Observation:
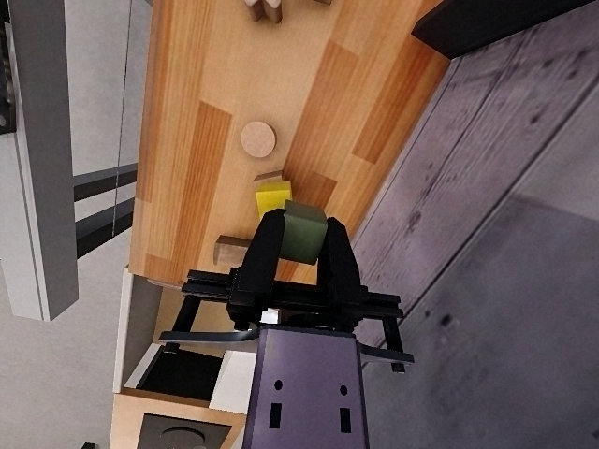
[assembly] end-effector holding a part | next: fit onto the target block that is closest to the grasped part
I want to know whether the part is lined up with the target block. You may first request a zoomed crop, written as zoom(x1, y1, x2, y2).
zoom(230, 130, 350, 250)
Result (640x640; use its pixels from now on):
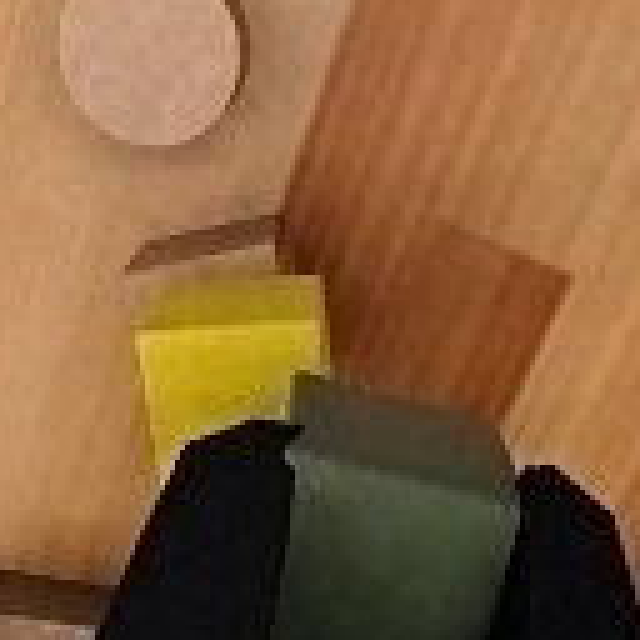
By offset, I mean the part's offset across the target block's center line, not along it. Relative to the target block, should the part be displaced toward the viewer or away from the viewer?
Away from the viewer
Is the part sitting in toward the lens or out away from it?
in
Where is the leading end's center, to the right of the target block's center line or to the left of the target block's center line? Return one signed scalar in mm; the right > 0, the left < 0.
18.4
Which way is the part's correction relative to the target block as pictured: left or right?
Left
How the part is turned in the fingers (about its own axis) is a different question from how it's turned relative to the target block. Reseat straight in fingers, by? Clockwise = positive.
-5.7°
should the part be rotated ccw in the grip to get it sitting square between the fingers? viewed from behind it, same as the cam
yes
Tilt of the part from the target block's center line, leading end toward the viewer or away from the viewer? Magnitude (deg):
0.3° away
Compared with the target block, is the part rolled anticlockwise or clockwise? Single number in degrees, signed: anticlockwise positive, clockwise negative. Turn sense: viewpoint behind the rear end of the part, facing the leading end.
-20.4
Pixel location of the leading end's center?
[367, 494]
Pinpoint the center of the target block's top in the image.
[239, 415]
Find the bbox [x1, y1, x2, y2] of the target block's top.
[132, 317, 338, 506]
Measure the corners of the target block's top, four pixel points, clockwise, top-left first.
[132, 333], [321, 317], [338, 491], [162, 506]
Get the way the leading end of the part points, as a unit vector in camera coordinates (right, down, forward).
[-0.03, -0.42, 0.91]
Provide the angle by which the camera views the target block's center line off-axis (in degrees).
20.7
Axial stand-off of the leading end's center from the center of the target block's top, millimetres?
30.7 mm
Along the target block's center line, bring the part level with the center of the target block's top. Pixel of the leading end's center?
[360, 411]
